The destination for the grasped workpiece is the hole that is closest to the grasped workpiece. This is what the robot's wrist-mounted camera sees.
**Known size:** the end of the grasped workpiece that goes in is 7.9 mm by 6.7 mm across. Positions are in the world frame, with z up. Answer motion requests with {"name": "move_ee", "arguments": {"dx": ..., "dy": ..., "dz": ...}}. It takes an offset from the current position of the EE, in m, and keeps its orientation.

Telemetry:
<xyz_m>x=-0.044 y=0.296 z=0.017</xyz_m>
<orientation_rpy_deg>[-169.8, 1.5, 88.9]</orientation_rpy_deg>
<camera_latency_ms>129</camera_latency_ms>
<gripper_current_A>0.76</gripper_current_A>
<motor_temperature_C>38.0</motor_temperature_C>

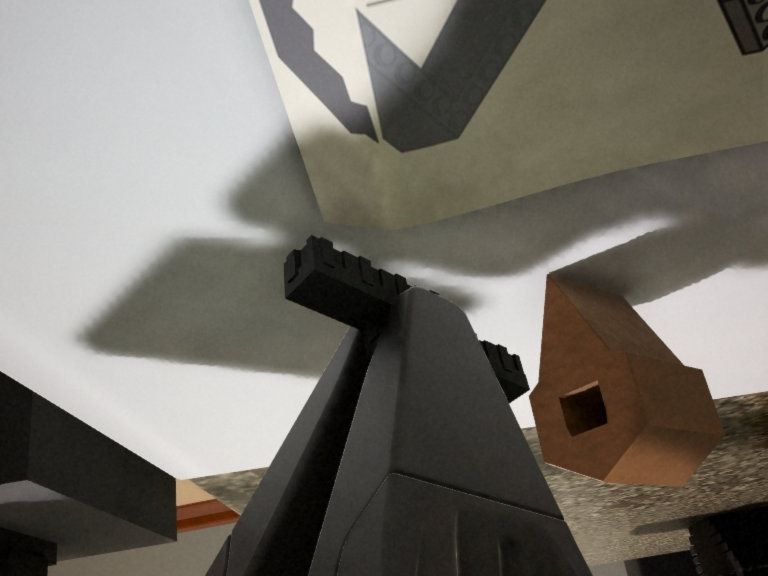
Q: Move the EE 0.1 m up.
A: {"name": "move_ee", "arguments": {"dx": 0.000, "dy": 0.000, "dz": 0.100}}
